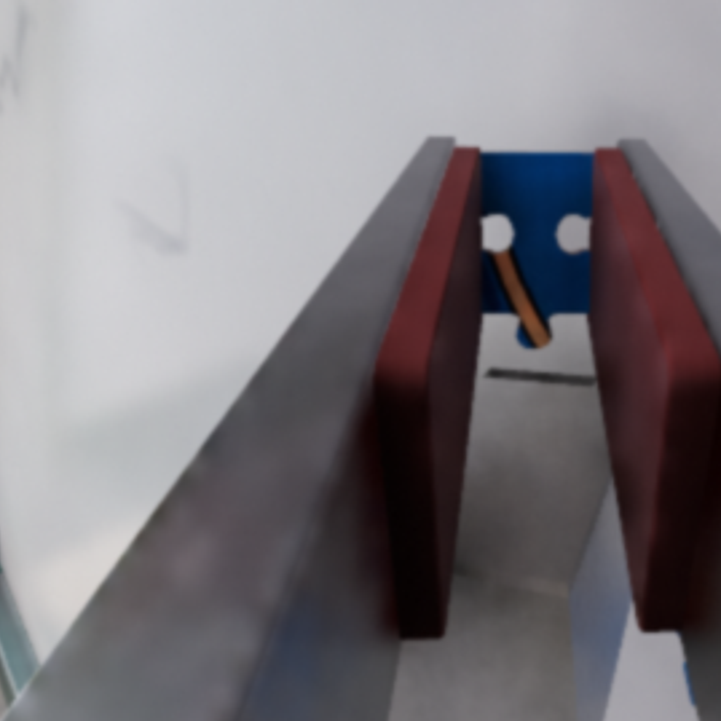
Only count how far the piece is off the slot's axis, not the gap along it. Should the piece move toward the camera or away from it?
away
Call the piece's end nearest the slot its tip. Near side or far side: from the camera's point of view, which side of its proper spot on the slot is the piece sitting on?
Near side
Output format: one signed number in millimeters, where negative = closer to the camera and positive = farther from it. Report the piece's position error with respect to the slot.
-7
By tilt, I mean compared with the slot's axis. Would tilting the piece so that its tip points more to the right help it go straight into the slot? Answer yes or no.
yes
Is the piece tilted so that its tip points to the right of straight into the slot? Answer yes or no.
no
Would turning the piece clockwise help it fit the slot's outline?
Yes.
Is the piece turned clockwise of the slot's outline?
No.
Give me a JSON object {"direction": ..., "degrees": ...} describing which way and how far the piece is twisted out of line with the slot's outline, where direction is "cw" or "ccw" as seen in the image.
{"direction": "ccw", "degrees": 21}
